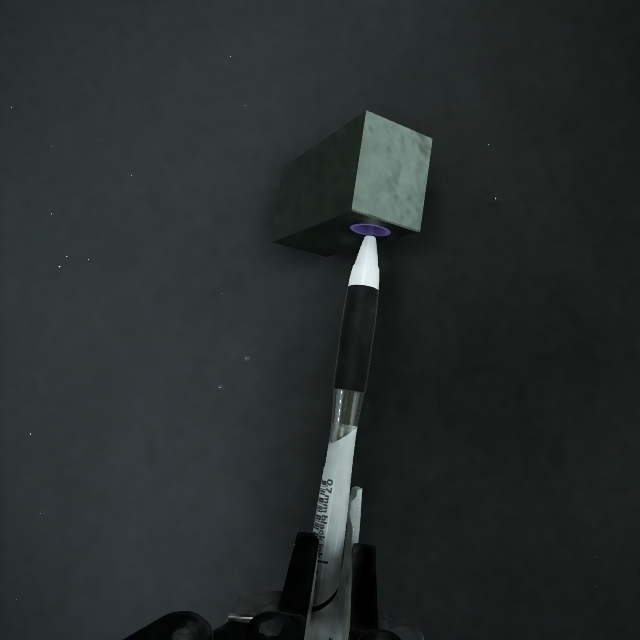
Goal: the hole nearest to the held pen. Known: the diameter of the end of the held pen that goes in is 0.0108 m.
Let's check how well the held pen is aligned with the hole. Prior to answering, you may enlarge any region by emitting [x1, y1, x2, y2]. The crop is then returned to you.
[300, 150, 480, 330]
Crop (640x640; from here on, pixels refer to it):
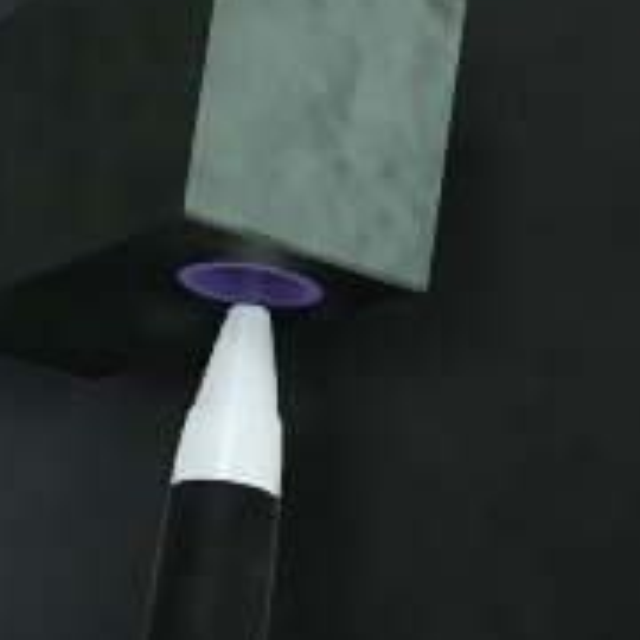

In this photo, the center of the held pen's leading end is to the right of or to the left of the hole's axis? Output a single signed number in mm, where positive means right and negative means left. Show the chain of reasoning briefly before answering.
Leading end at [249, 310], hole at [249, 285]
Gap along the axis ≈ 3.2 mm
Pushed straight in, it lands at [254, 279]
Its miss has a component of 3.6 px right
Scale that way ≈ 10.26 px/mm
Offset = 3.6 / 10.26 = 0.4 mm
So: 0.4

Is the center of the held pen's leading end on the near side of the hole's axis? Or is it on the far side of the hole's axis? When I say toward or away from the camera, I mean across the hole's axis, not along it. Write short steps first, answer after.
Leading end at [249, 310], hole at [249, 285]
Gap along the axis ≈ 3.2 mm
Pushed straight in, it lands at [254, 279]
Its miss has a component of 6.5 px to the near side
Scale that way ≈ 2.9 px/mm
Offset = 6.5 / 2.9 = 2.2 mm
So: near side

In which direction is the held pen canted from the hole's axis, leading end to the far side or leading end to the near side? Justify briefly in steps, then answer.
If it were straight, the held pen would be seen about 75° from end-on
It's seen about 69° from end-on
Its tail end leans 75 - 69 = 6° to the near side, so its leading end points to the far side
So: far side
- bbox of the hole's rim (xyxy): [191, 266, 308, 302]
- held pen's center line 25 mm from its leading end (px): [215, 559]
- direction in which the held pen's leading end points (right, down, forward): [0.15, -0.97, 0.19]
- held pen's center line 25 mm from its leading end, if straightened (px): [213, 564]
